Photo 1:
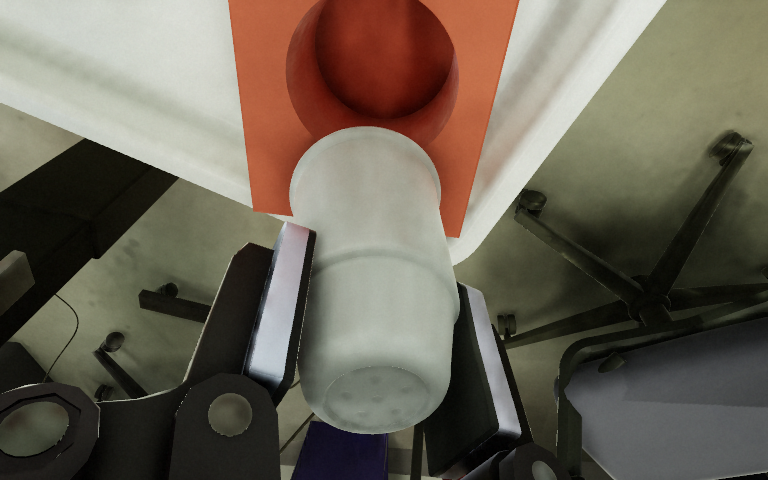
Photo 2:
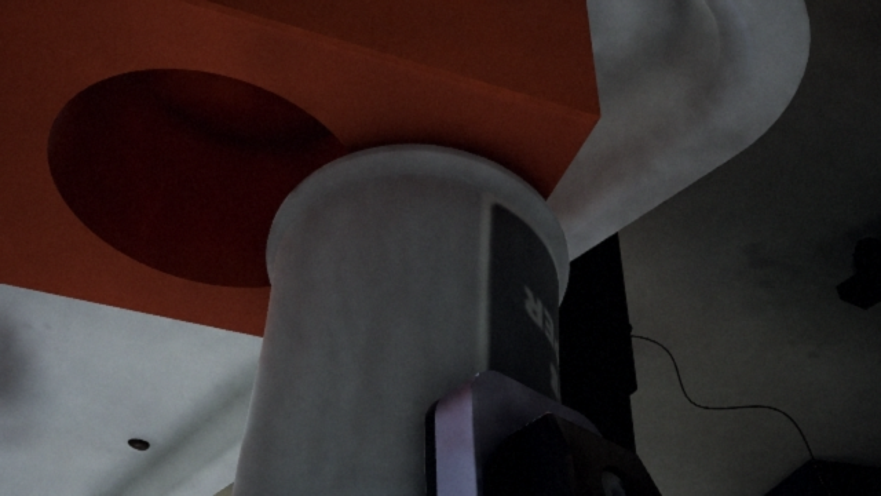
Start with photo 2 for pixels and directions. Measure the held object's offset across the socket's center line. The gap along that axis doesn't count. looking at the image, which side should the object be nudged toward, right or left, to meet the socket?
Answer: left

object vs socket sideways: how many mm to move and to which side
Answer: 33 mm, left

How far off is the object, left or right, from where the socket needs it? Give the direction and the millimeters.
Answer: 33 mm right

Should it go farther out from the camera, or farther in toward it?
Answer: Farther in toward the camera, 2 mm.

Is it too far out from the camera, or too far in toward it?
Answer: Too far out from the camera, 2 mm.

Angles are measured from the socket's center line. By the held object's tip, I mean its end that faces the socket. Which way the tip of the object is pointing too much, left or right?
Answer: It points too much to the right.

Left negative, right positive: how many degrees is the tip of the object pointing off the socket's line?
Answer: 2°

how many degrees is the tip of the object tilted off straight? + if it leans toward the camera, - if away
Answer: -9°

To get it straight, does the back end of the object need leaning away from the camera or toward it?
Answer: Away from the camera

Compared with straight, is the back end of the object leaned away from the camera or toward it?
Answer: Toward the camera
